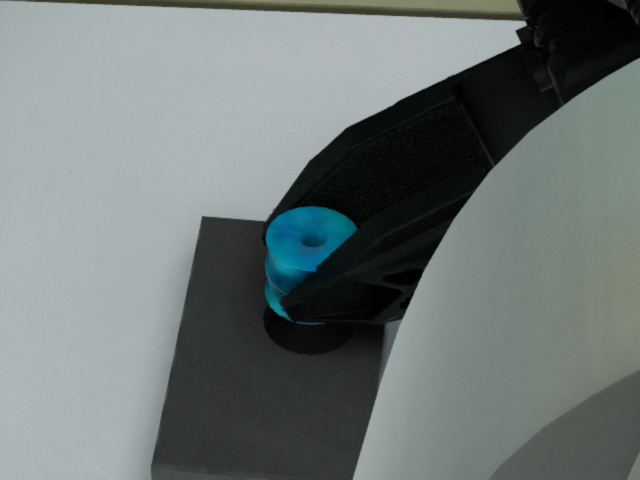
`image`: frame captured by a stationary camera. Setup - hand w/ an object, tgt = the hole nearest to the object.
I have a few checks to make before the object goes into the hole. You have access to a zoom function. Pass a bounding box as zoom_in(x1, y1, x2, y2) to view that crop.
zoom_in(230, 240, 400, 410)
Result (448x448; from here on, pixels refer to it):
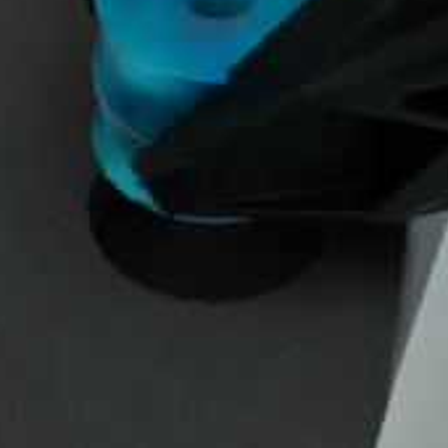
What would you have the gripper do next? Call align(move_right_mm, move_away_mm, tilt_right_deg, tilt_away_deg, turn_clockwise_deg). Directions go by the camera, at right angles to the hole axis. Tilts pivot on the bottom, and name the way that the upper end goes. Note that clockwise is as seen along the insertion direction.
align(-0.1, 0.1, -2, -4, 0)
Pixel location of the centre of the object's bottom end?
[213, 136]
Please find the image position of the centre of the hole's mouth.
[212, 206]
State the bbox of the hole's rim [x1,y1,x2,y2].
[87, 113, 336, 302]
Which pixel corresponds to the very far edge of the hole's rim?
[211, 113]
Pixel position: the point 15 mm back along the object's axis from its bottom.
[218, 6]
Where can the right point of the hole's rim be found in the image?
[336, 206]
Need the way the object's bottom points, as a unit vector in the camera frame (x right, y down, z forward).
[-0.03, 0.73, 0.68]
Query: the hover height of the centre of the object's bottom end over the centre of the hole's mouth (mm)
9.2 mm
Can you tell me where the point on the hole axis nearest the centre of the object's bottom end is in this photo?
[211, 135]
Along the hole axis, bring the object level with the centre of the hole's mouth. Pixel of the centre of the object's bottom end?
[213, 207]
